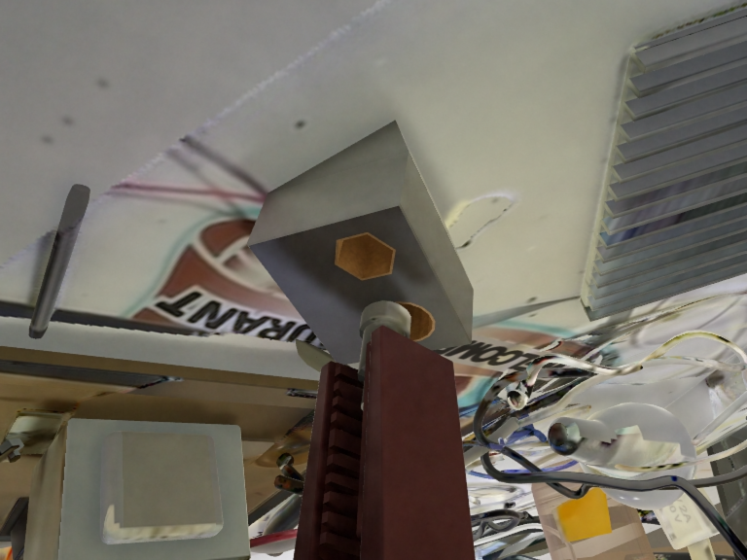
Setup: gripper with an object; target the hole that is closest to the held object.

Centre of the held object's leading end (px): x=386, y=314
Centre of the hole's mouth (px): x=404, y=322
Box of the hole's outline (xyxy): [376, 303, 432, 340]
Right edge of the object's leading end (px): x=411, y=318
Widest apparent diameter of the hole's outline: 57 px
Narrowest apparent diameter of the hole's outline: 36 px
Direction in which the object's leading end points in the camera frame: [0.10, -0.71, 0.70]
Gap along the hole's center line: 2.9 mm
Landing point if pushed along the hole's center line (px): x=388, y=306
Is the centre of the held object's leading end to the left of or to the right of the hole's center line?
Left
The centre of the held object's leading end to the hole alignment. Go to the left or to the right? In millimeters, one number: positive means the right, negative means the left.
4.8
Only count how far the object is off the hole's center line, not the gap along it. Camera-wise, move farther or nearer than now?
Farther
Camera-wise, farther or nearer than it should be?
Nearer
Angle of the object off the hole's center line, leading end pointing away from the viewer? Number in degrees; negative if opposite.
0.8
